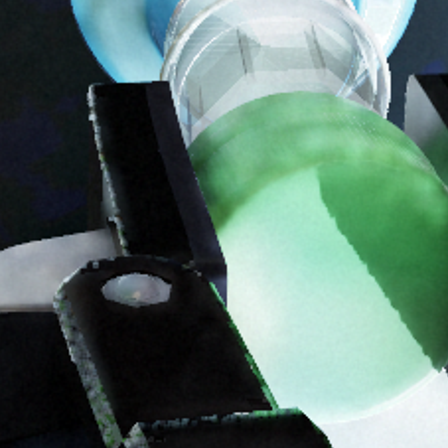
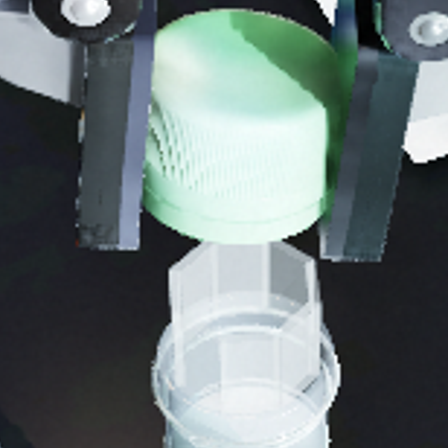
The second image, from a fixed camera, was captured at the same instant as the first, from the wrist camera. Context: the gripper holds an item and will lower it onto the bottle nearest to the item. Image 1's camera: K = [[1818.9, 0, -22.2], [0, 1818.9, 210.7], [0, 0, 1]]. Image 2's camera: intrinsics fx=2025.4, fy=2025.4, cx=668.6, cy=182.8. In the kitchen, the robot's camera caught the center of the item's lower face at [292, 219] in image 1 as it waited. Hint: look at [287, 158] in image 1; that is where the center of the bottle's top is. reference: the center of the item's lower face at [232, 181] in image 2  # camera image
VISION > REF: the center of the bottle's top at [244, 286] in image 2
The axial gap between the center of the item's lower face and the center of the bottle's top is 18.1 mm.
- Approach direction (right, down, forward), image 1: [0.06, -0.42, 0.90]
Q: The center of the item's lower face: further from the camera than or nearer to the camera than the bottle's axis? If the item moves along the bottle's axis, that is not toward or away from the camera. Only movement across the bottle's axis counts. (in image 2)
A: Further
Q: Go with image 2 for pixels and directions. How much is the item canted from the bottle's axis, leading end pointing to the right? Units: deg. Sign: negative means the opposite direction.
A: -5
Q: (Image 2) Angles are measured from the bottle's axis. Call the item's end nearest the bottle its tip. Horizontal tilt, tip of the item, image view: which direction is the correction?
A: Right
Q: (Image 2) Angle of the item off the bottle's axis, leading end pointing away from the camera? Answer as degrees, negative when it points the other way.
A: -6
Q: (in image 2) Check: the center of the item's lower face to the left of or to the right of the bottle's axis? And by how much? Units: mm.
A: 1.3 mm left
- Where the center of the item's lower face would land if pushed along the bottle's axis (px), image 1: [276, 144]
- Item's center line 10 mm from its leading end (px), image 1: [314, 257]
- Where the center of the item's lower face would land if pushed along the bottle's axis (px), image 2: [234, 278]
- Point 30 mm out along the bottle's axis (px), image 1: [318, 293]
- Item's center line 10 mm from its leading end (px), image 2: [239, 119]
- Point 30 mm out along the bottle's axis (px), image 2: [242, 121]
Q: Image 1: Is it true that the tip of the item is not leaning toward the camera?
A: Yes
